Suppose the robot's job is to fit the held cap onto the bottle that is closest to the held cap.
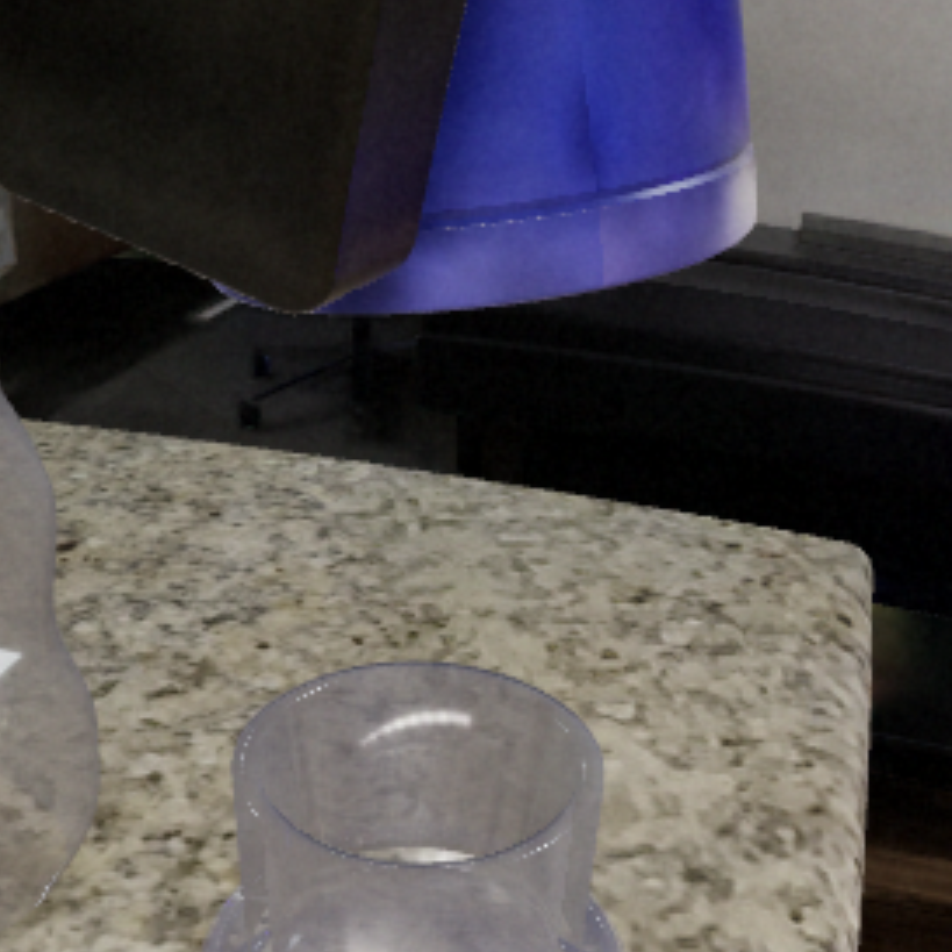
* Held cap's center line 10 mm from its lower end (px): [459, 57]
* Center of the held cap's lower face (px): [481, 230]
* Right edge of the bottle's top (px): [605, 764]
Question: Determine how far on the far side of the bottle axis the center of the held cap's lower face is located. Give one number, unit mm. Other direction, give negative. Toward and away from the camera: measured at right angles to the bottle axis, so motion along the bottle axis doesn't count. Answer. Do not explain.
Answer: 2
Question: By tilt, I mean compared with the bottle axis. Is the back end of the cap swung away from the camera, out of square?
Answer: No
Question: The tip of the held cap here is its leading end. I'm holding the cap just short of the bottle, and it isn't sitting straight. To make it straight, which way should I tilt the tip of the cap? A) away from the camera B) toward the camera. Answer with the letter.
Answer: B
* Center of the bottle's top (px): [418, 757]
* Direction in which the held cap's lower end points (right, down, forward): [0.12, 0.81, 0.57]
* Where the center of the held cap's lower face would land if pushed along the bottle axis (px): [458, 743]
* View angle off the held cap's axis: 76 degrees
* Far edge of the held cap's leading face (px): [477, 178]
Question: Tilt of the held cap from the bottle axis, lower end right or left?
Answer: Right
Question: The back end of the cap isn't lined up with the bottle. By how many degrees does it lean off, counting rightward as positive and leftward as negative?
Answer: -9°
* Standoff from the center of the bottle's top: 35 mm
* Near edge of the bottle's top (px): [411, 882]
